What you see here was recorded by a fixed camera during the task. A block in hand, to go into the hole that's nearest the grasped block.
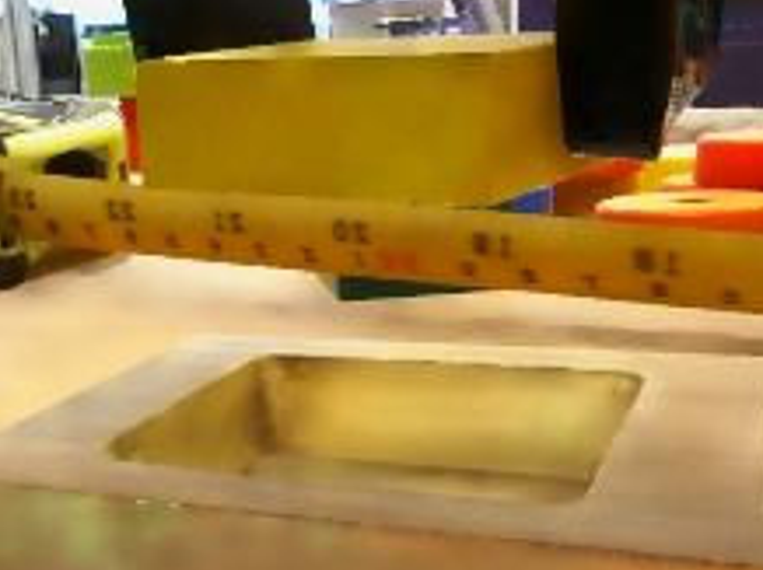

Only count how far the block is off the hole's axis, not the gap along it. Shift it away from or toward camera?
Toward

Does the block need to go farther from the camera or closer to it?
Closer to the camera, by 2.4 mm.

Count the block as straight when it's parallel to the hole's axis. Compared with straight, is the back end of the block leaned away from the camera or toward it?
Toward the camera

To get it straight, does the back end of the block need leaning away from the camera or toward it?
Away from the camera
